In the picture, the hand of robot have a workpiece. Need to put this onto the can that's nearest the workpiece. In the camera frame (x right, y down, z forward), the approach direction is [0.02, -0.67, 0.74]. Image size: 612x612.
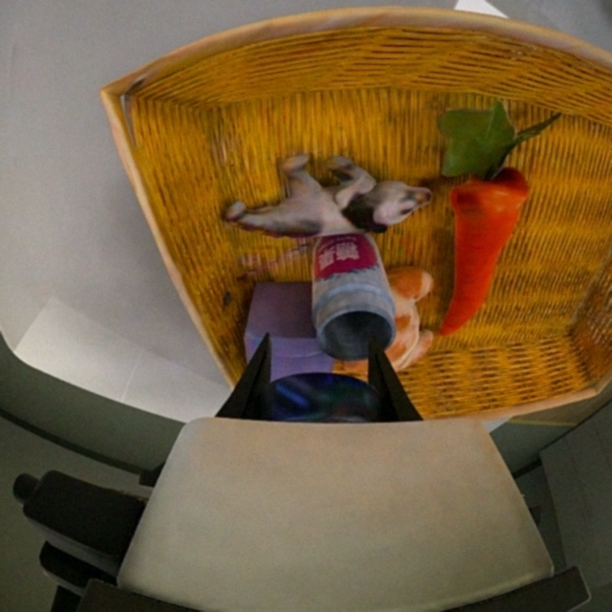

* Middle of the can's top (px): (356, 337)
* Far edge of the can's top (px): (356, 361)
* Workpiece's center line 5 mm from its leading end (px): (319, 413)
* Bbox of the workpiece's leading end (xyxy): [258, 371, 379, 424]
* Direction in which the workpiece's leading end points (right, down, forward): [0.04, -0.73, 0.68]
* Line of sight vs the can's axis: 49 degrees
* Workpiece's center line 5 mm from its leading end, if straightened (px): (319, 413)
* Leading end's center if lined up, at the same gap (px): (364, 405)
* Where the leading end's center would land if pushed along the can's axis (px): (318, 333)

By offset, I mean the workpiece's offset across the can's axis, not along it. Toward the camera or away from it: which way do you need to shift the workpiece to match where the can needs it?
Away

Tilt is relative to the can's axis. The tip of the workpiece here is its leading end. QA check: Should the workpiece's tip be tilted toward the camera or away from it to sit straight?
The tip should be tilted 4° away from the camera.

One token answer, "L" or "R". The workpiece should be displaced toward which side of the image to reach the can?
R
